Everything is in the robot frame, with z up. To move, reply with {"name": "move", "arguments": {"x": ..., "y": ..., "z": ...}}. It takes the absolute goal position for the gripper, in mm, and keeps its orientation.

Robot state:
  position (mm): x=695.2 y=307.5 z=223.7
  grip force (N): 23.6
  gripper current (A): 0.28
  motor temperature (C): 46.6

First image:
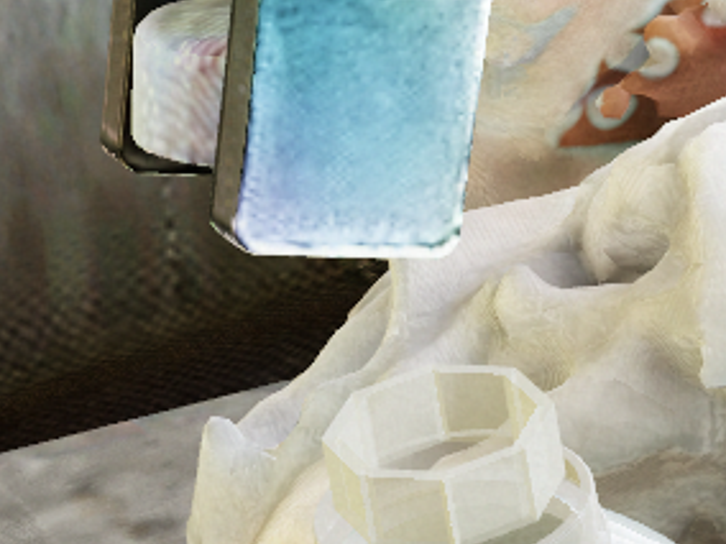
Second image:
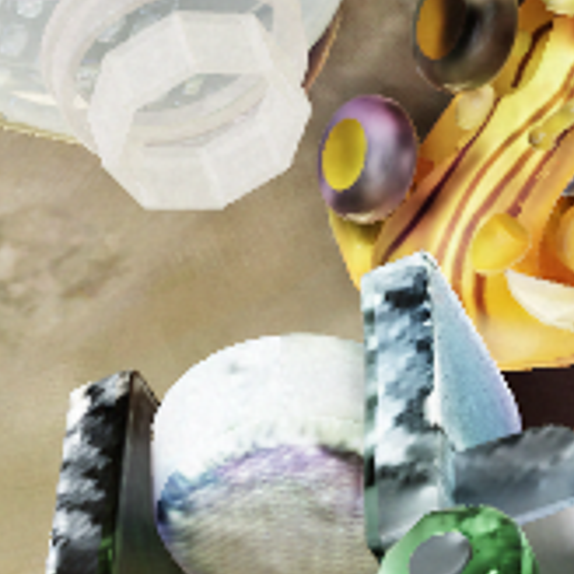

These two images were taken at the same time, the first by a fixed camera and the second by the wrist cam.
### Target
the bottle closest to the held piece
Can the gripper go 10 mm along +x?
{"name": "move", "arguments": {"x": 705.2, "y": 307.5, "z": 223.7}}

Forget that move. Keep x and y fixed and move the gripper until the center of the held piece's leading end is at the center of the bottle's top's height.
{"name": "move", "arguments": {"x": 695.2, "y": 307.5, "z": 192.5}}

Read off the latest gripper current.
0.28 A
